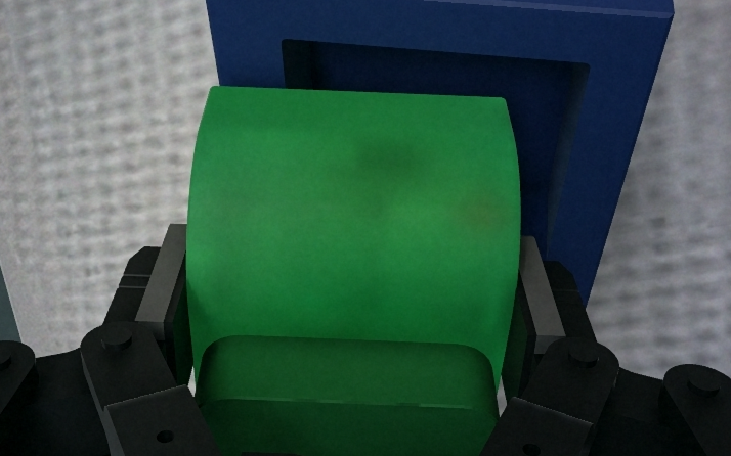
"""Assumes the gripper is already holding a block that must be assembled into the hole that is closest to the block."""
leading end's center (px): (352, 211)
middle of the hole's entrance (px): (425, 161)
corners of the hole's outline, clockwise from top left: (280, 38), (591, 63), (545, 262), (299, 236)
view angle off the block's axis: 36°
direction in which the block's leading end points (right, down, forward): [0.02, -0.61, 0.79]
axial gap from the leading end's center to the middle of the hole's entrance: 1.4 cm
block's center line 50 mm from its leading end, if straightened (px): (311, 400)
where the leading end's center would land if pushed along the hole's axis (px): (360, 169)
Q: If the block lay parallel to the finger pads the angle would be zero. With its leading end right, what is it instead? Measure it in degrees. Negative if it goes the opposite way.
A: 0
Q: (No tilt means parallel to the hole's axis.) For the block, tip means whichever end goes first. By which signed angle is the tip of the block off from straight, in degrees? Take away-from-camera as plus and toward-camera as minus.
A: +13°
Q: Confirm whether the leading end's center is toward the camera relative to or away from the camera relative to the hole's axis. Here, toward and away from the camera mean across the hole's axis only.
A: away
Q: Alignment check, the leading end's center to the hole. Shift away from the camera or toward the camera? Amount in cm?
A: toward, 0.7 cm
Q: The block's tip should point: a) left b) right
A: b
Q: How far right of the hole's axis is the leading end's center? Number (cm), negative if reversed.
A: -1.5
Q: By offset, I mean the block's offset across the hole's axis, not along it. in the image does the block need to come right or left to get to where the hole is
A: right
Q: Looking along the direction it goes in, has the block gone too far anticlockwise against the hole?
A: No
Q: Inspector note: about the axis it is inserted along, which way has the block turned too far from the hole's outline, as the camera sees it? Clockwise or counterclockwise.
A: clockwise
